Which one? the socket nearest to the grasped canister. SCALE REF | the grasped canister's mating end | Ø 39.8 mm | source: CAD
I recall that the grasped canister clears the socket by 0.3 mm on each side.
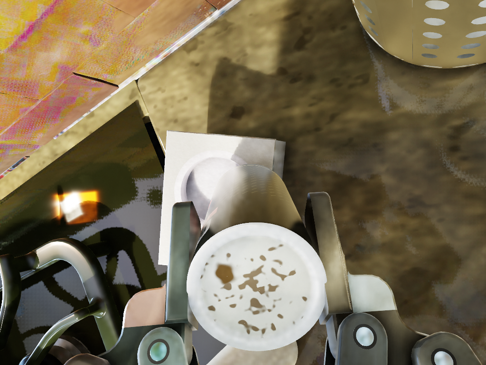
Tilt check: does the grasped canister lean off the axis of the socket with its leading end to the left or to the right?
Left
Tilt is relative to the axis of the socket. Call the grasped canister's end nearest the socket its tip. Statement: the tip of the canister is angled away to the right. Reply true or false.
false
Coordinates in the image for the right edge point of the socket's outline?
[253, 193]
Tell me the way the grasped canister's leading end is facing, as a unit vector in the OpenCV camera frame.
[0.01, -0.23, 0.97]
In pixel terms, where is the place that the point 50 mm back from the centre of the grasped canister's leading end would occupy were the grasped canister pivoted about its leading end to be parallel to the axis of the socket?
[242, 217]
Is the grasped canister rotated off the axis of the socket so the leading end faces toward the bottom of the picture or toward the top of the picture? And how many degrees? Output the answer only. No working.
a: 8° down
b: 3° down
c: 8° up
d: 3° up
c
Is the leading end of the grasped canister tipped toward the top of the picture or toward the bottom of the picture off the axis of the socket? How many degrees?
Up, 8°
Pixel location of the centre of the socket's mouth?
[216, 193]
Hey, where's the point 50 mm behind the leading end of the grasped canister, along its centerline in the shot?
[251, 235]
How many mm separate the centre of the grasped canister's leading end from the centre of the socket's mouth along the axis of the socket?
Unclear from nearly end-on: roughly 0 to 20 mm. A side view would settle it.
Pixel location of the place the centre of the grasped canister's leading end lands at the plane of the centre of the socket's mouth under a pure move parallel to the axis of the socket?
[251, 198]
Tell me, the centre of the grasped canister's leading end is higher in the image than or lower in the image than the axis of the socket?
Lower
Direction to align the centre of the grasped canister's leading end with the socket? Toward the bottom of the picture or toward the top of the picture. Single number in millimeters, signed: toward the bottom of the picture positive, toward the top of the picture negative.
-2.7
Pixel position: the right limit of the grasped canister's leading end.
[288, 200]
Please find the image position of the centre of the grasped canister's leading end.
[250, 200]
